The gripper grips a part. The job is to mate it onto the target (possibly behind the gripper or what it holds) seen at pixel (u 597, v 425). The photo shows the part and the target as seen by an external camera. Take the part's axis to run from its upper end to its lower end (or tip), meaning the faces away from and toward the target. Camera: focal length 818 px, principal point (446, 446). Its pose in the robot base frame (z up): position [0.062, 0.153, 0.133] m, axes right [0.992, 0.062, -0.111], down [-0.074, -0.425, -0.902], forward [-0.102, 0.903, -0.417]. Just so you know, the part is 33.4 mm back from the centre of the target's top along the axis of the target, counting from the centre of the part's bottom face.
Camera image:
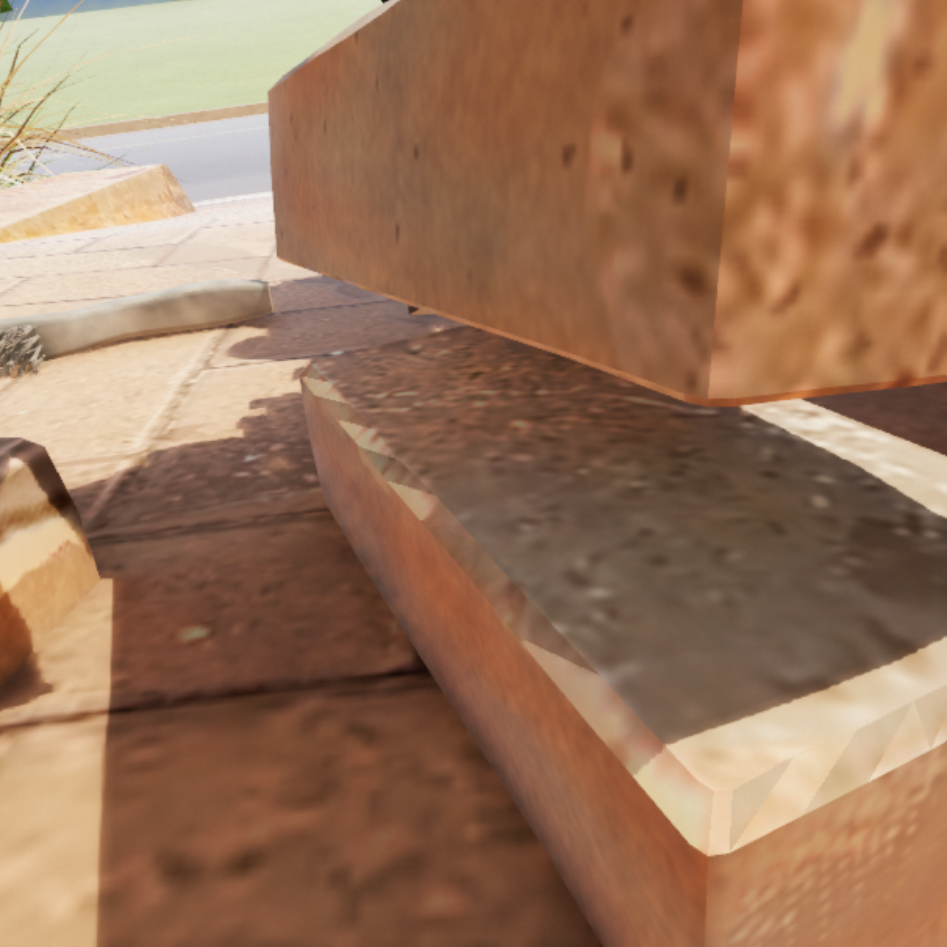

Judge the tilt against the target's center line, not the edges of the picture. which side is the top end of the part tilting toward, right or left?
right
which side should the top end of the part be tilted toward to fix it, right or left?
left
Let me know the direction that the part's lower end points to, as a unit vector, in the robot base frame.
[-0.10, -0.14, -0.98]
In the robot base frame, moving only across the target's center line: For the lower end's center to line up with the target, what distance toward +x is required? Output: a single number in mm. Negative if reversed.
0
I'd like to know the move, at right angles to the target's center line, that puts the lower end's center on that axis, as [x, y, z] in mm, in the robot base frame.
[0.3, 0.8, 0.0]
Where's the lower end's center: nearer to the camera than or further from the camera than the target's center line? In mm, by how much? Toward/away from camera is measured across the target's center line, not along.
nearer, 1 mm
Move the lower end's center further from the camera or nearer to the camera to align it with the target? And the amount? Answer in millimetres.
further, 1 mm
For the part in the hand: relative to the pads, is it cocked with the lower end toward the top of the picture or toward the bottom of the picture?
down
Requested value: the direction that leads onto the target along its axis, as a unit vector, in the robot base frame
[0.00, 0.00, -1.00]
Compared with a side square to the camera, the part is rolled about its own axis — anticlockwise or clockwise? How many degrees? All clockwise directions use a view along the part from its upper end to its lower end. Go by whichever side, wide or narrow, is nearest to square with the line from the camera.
anticlockwise, 31.3 deg
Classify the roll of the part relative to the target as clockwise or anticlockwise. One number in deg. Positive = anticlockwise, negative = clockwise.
-0.8
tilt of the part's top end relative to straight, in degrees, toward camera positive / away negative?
-8.8°
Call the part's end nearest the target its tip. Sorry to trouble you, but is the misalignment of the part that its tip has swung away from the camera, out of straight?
No
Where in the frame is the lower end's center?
(590, 282)
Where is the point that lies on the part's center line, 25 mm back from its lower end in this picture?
(596, 157)
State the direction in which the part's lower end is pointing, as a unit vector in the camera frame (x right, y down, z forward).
[0.01, 0.96, 0.29]
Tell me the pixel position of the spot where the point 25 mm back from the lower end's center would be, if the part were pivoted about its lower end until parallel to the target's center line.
(586, 158)
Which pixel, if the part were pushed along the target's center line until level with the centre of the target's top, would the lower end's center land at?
(596, 426)
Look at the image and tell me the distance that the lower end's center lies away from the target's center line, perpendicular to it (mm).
1 mm
